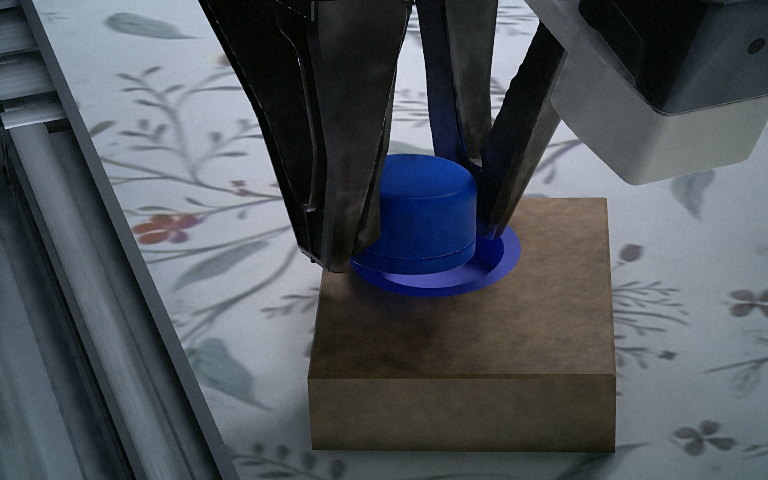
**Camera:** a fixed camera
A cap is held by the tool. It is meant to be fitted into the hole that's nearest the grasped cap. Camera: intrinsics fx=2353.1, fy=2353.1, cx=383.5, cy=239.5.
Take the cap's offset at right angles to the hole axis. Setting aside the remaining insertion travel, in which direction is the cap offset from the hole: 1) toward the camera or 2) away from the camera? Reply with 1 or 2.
1
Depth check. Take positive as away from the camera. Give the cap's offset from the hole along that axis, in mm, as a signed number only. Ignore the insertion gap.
-7
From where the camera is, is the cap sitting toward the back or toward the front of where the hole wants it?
front
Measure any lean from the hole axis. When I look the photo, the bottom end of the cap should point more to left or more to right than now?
right
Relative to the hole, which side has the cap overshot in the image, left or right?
Left
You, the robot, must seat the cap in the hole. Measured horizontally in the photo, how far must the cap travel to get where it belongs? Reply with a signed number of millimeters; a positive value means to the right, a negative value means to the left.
+6 mm
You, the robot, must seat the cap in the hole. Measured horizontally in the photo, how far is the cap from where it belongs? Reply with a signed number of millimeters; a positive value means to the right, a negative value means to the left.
-6 mm
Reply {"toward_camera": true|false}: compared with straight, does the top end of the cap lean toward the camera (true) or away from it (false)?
{"toward_camera": false}
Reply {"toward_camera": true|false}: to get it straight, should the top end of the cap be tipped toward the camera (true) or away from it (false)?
{"toward_camera": true}
